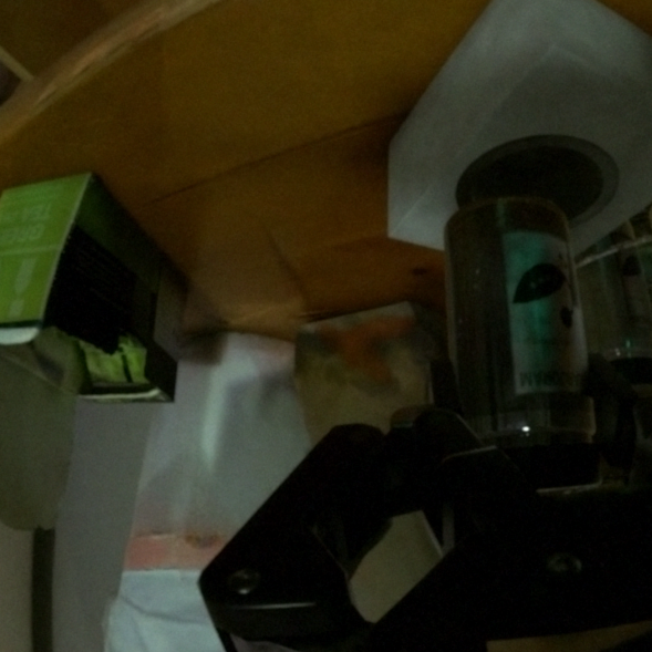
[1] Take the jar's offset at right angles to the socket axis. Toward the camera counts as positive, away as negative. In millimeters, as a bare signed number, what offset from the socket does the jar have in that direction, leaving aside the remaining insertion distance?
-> -6
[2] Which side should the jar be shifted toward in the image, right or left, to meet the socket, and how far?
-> Right, 14 mm
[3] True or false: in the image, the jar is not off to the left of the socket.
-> False
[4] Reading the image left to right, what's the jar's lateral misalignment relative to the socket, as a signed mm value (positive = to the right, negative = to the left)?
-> -14 mm
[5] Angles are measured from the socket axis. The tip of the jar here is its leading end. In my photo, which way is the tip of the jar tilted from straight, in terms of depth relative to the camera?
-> Toward the camera
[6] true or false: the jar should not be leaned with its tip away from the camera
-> false
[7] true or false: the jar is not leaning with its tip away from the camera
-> true
